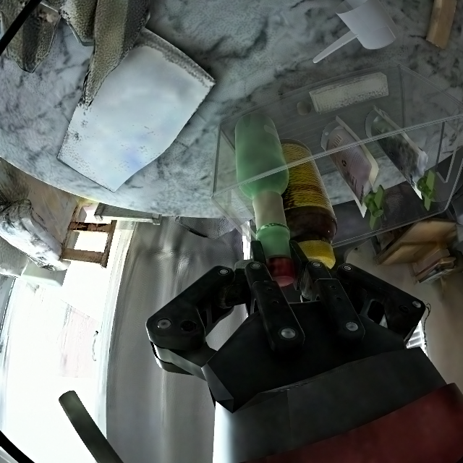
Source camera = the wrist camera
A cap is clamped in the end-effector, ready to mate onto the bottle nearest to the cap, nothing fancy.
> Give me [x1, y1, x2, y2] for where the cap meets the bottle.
[210, 220, 310, 320]
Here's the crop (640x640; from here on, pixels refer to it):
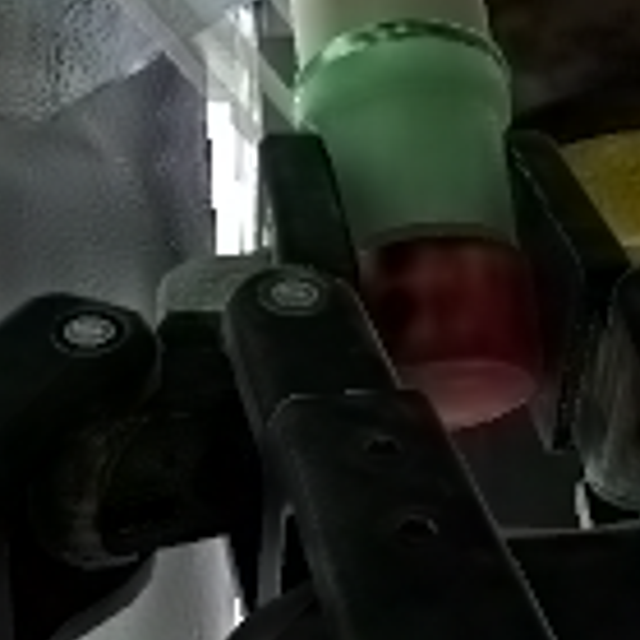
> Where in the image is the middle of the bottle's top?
(424, 269)
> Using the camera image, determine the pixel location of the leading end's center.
(423, 283)
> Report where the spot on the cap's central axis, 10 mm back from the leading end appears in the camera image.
(433, 368)
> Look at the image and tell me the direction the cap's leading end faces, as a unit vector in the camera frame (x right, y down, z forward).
[-0.02, -0.83, 0.56]
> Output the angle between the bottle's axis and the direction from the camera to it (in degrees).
64°
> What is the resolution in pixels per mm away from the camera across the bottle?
4.0
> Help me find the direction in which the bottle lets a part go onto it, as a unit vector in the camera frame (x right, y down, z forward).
[-0.01, -0.82, 0.57]
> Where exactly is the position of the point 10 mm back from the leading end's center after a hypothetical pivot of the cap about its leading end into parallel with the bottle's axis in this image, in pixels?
(433, 368)
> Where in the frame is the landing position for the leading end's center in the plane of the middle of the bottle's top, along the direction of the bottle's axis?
(420, 259)
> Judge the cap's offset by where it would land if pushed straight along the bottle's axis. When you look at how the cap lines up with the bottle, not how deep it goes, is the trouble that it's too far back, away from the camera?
No
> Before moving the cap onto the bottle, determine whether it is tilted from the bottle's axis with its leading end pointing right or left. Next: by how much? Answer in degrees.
0°
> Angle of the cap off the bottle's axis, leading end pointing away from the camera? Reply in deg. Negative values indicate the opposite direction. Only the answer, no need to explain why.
-1
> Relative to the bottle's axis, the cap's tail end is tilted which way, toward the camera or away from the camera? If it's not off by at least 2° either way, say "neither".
neither
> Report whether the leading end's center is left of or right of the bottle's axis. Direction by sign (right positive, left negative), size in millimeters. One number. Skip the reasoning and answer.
0
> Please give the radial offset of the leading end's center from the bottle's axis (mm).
2 mm
